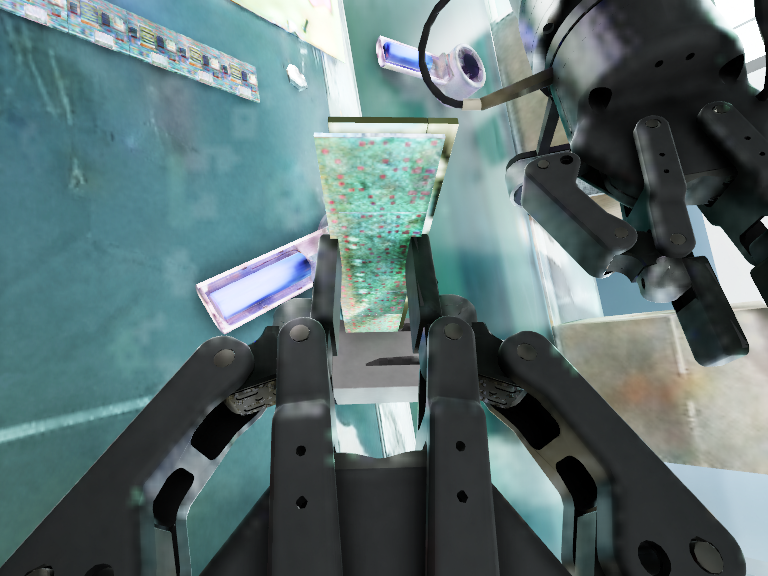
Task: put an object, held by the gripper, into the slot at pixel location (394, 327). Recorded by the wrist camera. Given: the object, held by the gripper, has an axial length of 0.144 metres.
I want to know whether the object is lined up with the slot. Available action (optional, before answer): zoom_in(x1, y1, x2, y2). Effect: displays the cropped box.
zoom_in(310, 180, 480, 350)
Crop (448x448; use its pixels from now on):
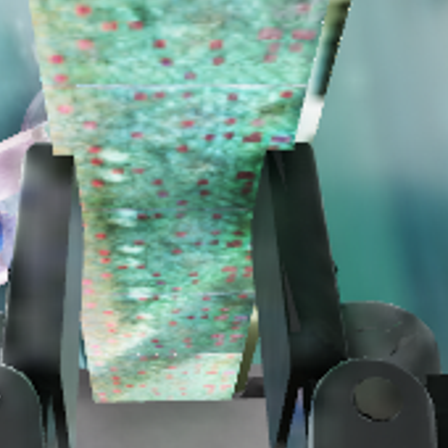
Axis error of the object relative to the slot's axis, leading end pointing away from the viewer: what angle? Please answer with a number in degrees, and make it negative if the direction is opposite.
1
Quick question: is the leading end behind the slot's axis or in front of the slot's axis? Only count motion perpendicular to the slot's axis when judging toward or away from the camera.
In front
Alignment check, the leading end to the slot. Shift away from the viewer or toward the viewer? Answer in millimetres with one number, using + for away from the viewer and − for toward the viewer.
2.7
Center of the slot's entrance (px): (221, 388)
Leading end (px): (169, 392)
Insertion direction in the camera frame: [-0.04, 0.45, 0.89]
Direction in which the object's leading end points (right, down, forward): [-0.04, 0.43, 0.90]
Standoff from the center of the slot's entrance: 0.5 mm
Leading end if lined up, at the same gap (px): (221, 387)
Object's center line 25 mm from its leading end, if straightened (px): (171, 349)
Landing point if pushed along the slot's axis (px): (169, 393)
